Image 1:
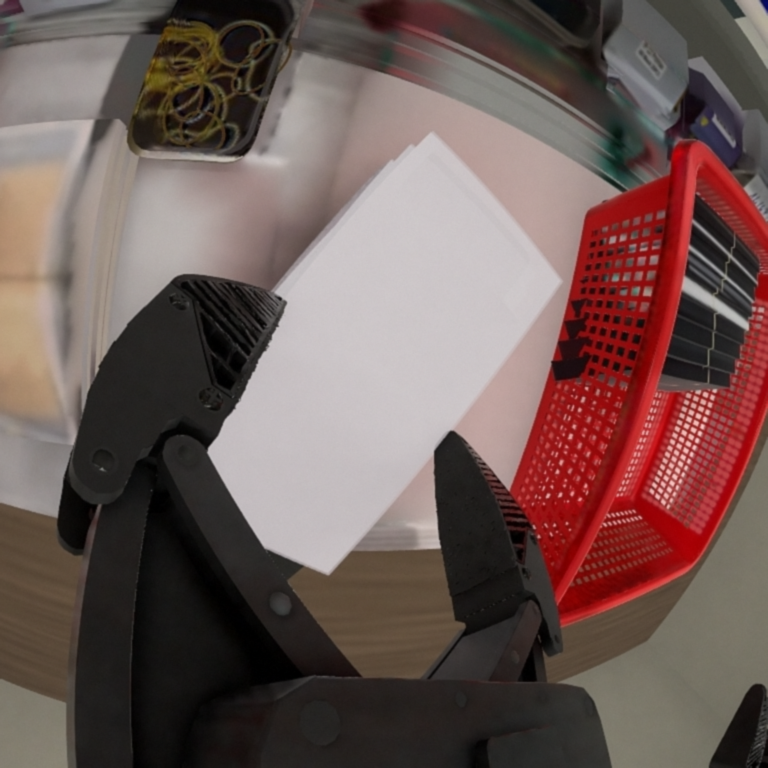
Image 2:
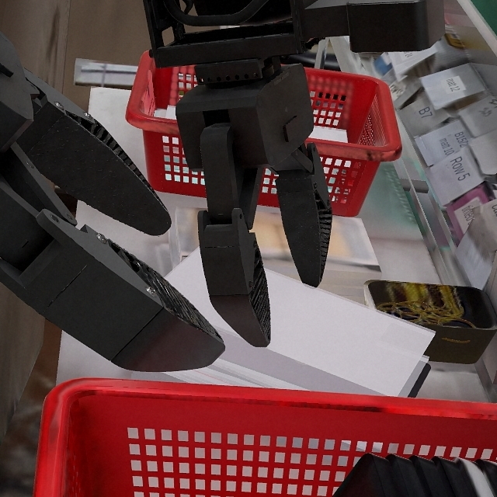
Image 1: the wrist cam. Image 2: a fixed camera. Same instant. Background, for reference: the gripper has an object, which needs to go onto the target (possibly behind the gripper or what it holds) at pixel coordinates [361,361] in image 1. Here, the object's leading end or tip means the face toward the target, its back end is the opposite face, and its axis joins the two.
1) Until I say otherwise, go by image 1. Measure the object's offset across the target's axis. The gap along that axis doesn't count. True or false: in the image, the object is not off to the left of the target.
False
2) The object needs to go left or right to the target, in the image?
Right
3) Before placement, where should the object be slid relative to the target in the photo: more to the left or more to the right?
It should be slid more to the right.
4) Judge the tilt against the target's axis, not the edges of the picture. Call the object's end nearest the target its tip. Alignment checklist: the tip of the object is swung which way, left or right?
left
